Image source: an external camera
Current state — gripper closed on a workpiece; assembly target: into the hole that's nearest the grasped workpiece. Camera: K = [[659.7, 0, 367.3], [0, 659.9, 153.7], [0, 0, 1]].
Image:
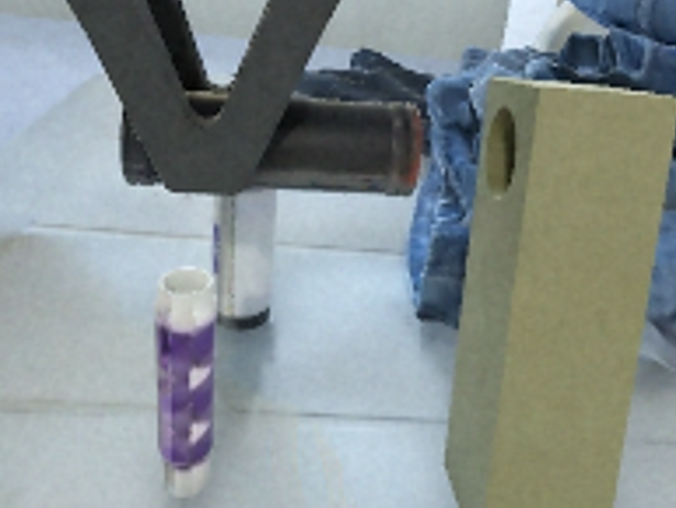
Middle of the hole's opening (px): [500, 152]
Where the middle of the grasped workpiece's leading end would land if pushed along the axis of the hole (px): [506, 157]
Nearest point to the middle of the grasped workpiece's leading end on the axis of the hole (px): [408, 146]
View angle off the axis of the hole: 71.9 deg
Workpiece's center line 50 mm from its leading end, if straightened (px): [168, 133]
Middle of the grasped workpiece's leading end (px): [412, 151]
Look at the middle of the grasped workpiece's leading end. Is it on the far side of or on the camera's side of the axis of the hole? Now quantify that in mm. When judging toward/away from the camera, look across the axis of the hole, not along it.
Unclear from this view: somewhere between 10.0 mm to the camera's side and 1.0 mm to the far side. A closer look or another angle would help.
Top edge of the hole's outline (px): [503, 106]
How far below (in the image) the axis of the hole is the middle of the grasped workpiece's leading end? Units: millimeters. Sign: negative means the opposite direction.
1.0
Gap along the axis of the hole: 20.6 mm
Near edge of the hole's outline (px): [516, 153]
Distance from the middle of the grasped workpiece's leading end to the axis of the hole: 4.6 mm
